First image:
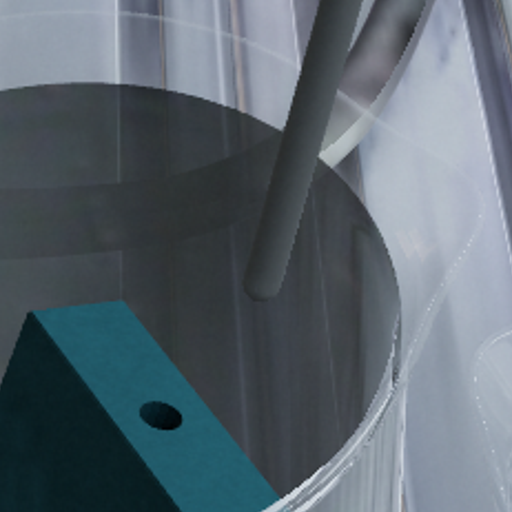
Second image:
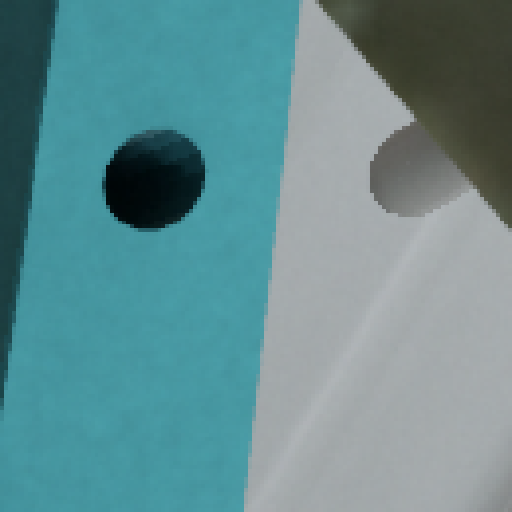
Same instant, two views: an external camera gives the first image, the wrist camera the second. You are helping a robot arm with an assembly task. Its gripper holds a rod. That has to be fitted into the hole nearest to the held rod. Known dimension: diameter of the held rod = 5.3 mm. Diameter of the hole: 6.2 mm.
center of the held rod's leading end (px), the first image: [257, 298]
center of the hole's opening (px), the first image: [161, 415]
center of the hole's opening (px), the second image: [154, 179]
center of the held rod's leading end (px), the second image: [399, 181]
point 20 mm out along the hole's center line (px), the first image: [207, 302]

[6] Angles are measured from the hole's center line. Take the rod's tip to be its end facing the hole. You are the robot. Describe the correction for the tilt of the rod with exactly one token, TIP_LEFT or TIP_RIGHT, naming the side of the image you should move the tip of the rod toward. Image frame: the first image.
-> TIP_LEFT

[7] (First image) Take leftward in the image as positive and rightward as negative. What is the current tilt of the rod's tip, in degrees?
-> -6°
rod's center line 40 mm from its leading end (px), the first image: [329, 42]
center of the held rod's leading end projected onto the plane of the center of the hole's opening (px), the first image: [203, 427]

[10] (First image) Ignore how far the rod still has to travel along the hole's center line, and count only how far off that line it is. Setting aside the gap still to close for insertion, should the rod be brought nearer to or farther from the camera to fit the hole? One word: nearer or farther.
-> nearer

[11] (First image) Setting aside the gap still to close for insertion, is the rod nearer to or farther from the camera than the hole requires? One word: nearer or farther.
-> farther
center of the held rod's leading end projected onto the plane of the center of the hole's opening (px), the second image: [226, 240]
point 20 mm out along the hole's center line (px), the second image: [303, 125]

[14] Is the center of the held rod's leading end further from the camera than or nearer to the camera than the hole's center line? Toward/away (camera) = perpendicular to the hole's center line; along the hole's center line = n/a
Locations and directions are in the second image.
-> further

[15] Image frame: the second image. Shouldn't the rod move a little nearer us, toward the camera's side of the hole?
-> Yes

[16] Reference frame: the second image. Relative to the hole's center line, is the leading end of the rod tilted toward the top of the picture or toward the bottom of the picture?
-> down
